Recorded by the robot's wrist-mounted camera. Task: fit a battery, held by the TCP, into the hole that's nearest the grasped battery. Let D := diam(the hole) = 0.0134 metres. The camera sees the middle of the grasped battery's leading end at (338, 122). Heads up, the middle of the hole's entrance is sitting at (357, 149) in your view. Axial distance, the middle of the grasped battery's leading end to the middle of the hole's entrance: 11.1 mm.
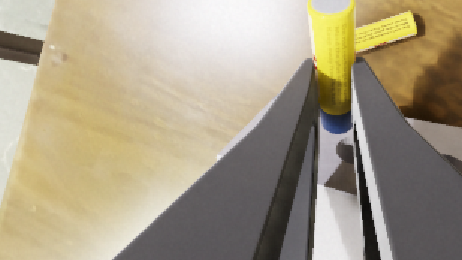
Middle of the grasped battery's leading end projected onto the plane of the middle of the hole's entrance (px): (339, 151)
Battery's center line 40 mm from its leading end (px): (331, 17)
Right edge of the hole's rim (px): (378, 149)
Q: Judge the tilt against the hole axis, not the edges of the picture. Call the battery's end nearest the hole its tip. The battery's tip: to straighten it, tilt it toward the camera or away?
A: Toward, by 19.3°.
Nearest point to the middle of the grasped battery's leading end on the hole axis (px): (356, 120)
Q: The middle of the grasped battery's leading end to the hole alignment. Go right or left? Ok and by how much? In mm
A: Right, 5.6 mm
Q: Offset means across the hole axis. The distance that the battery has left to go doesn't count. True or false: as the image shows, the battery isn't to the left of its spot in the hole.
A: False
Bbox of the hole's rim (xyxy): [336, 135, 378, 164]
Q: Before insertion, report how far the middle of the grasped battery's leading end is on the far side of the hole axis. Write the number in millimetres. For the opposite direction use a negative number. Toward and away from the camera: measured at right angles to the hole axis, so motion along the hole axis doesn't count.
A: -0.7
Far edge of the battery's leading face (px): (338, 108)
